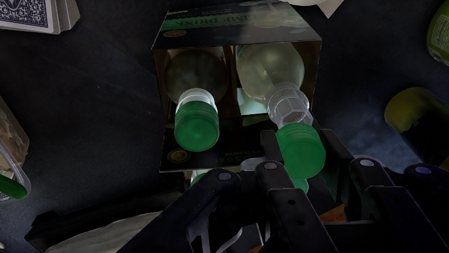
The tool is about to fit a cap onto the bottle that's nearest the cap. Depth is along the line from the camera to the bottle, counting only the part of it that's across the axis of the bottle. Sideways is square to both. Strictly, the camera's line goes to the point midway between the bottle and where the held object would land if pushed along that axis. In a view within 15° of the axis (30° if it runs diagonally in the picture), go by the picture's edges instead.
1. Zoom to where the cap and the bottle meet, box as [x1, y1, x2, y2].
[240, 80, 340, 180]
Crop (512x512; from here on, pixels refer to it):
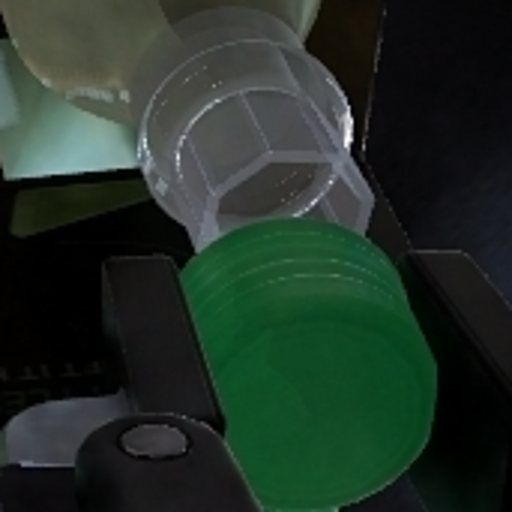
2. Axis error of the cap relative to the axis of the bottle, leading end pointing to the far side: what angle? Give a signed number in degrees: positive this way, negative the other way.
8
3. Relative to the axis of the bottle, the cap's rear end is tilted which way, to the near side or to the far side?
near side
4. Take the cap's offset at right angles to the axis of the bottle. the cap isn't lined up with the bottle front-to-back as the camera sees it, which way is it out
back, away from the camera
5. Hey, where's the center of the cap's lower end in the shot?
[279, 316]
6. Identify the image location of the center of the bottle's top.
[285, 225]
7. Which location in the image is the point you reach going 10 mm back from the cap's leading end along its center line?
[296, 368]
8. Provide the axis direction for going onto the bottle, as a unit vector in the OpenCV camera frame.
[-0.08, -0.56, 0.83]
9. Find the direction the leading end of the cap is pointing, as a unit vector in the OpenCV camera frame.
[0.02, -0.48, 0.88]
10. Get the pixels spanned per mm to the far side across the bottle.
7.2
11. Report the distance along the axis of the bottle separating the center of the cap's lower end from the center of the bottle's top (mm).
12.6
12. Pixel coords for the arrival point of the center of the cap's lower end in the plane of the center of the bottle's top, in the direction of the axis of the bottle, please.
[249, 248]
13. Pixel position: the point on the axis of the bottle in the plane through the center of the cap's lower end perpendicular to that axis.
[317, 291]
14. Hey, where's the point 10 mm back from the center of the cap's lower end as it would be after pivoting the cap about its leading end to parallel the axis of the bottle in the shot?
[306, 376]
